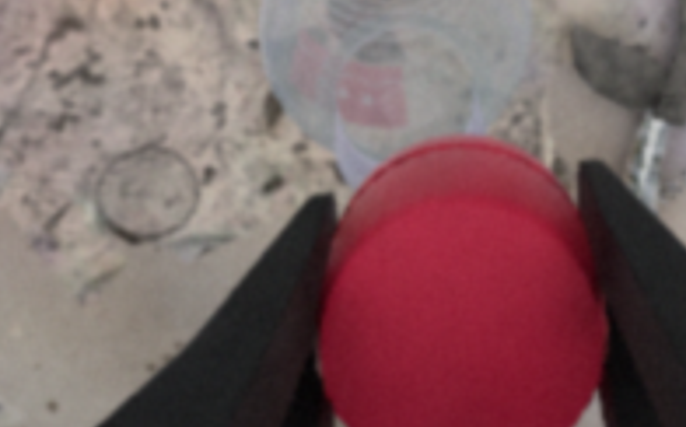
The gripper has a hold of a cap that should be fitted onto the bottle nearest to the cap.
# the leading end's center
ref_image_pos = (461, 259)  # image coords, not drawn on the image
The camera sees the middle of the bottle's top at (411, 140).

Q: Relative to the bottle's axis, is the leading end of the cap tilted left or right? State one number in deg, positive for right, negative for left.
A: 5
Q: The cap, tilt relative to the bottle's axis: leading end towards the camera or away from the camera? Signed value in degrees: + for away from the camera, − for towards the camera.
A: 7
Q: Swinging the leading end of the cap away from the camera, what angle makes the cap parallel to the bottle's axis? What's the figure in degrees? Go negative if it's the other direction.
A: -7
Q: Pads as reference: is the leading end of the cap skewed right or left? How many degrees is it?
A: 0°
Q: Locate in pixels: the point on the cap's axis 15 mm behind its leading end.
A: (461, 329)
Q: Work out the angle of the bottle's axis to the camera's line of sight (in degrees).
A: 26°
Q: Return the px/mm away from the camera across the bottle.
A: 5.7
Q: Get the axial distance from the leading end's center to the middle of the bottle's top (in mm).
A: 33.9 mm
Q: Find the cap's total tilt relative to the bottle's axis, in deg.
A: 9°
